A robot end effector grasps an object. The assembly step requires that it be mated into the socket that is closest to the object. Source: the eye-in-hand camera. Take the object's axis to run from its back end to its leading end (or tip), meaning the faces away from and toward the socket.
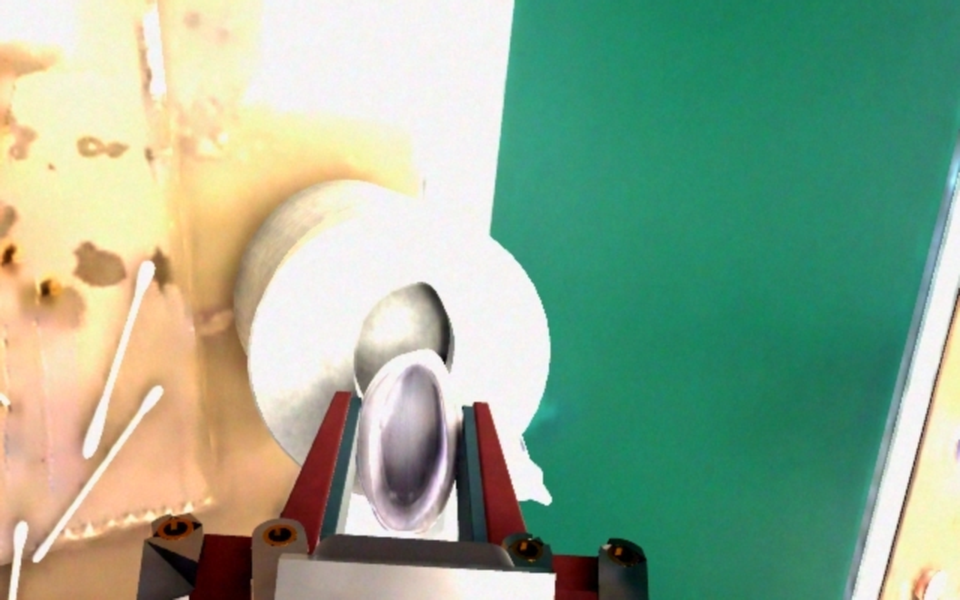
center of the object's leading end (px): (409, 428)
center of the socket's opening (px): (404, 361)
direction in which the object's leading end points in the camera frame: [-0.08, -0.11, 0.99]
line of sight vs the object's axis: 16°
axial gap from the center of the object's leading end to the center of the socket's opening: 11 mm
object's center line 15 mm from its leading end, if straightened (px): (414, 451)
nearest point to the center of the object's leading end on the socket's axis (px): (406, 373)
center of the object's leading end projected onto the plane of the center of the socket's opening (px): (406, 414)
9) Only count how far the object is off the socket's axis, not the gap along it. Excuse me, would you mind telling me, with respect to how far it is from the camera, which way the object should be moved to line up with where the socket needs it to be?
Nearer the camera
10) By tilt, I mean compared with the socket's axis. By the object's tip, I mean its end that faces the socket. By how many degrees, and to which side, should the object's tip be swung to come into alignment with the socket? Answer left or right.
4 degrees, left
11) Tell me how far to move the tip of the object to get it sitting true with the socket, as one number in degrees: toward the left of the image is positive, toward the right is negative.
4°
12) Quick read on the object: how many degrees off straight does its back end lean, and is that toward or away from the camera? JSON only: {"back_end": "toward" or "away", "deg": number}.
{"back_end": "toward", "deg": 8}
